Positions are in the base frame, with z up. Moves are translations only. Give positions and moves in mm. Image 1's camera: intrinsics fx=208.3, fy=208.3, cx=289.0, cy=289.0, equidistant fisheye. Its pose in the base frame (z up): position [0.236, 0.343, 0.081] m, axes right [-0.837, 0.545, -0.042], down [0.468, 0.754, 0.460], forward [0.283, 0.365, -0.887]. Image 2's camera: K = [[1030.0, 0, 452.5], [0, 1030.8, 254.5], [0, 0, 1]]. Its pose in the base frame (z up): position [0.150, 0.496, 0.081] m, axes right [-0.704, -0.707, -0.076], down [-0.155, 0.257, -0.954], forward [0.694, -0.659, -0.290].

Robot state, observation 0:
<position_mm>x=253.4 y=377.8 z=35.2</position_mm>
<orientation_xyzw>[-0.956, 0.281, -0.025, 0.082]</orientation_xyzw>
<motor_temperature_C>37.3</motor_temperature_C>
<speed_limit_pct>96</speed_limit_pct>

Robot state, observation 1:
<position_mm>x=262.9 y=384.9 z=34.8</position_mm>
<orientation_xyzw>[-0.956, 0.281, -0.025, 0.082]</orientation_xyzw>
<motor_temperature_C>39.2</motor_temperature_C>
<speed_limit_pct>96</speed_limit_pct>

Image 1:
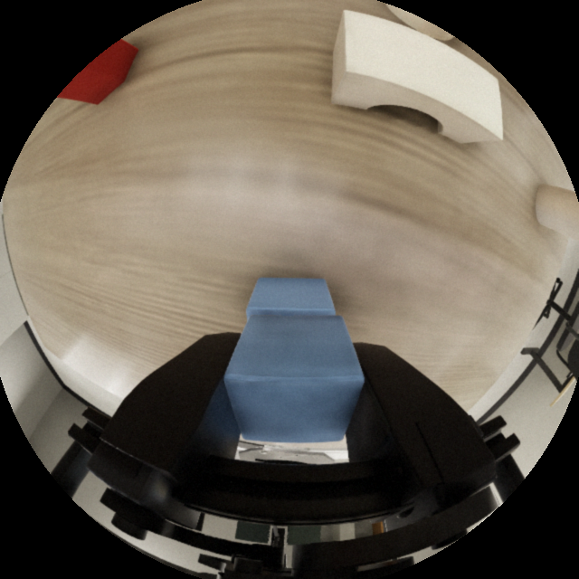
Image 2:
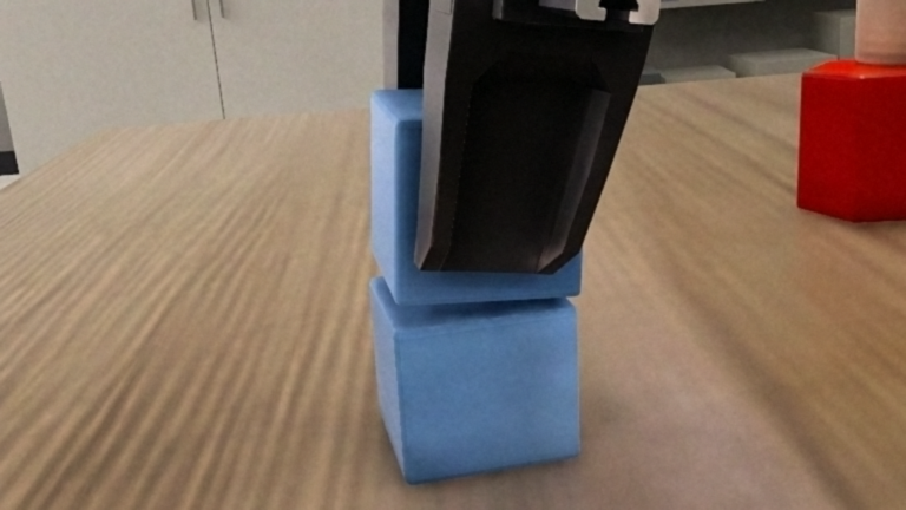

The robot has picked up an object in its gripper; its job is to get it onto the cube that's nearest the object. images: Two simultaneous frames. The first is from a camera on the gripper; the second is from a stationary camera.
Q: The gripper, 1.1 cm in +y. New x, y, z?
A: x=262.9 y=395.9 z=34.8

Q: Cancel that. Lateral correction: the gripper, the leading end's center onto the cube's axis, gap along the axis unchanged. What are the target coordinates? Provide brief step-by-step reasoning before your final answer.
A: Now at x=262.9 y=384.9 z=34.8
Move by x=1.9 y=-0.9 z=0.0
x: 262.9 + 1.9 = 264.8
y: 384.9 - 0.9 = 384.0
z: 34.8 + 0.0 = 34.8
=> x=264.8 y=384.0 z=34.8

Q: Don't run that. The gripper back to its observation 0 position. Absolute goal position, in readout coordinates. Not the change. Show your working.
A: Now at x=262.9 y=384.9 z=34.8
Move by x=-9.5 y=-7.1 z=0.4
x: 262.9 - 9.5 = 253.4
y: 384.9 - 7.1 = 377.8
z: 34.8 + 0.4 = 35.2
=> x=253.4 y=377.8 z=35.2
